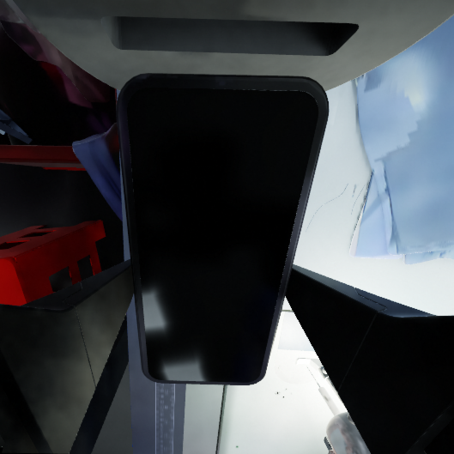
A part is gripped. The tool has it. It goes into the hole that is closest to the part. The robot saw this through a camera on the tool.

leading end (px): (222, 79)
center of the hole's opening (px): (226, 38)
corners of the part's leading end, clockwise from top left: (130, 70), (321, 74), (303, 86), (138, 83)
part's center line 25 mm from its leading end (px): (217, 153)
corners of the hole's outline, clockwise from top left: (97, 15), (364, 23), (331, 56), (115, 49)
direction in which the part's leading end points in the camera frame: [0.02, -0.93, -0.37]
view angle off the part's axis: 71°
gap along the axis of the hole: 11 mm
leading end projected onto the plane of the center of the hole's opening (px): (225, 41)
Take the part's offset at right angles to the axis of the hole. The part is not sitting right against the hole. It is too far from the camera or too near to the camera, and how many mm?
Too far from the camera, by 2 mm.
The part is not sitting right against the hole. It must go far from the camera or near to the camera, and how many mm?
Near to the camera, by 2 mm.
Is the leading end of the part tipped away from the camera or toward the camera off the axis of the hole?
toward
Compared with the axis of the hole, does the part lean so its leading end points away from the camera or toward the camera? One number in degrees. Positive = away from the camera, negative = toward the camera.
-6
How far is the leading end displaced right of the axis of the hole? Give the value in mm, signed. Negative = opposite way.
0
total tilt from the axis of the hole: 6°
